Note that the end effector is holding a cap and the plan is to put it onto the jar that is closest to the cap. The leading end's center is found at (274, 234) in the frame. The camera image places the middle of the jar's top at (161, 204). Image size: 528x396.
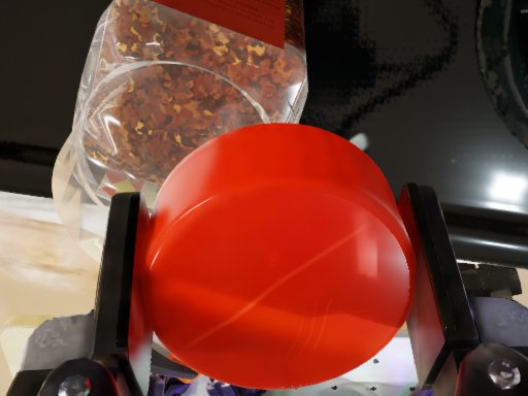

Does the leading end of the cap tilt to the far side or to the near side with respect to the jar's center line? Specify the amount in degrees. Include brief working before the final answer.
If it were straight, the cap would be seen about 37° from end-on
It's seen about 36° from end-on
Its back end leans 37 - 36 = 1° to the near side, so its leading end points to the far side
=> Far side, 1°
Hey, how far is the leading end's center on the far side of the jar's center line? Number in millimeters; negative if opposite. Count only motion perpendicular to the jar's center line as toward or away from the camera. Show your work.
Leading end at (274, 234), jar at (161, 204)
Gap along the axis ≈ 4.5 mm
Pushed straight on, it lands at (274, 222)
Its miss has a component of 1.2 px to the far side
Scale that way ≈ 3.51 px/mm
Offset = 1.2 / 3.51 = 0.3 mm
=> 0.3
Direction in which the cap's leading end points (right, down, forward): [-0.06, -0.54, 0.84]
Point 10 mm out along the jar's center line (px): (153, 229)
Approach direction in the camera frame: [0.03, -0.55, 0.83]
